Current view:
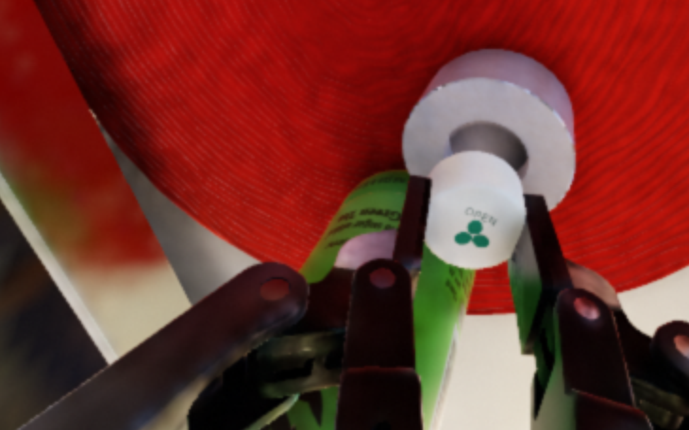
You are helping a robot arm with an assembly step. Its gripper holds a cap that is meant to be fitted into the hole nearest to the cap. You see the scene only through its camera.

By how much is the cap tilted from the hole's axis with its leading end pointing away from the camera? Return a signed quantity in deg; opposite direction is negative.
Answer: 5
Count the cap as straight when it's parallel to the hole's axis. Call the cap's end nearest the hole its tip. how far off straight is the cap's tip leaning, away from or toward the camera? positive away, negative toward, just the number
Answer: +5°
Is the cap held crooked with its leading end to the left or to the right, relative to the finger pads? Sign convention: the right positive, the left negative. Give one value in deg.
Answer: 0
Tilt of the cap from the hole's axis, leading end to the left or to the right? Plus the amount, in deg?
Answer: left, 11°
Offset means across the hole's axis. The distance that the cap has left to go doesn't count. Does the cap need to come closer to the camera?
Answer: No.
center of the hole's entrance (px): [484, 158]
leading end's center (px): [472, 191]
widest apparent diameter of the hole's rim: 87 px
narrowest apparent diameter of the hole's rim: 72 px
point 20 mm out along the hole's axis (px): [475, 193]
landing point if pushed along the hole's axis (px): [484, 151]
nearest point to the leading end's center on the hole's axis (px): [473, 199]
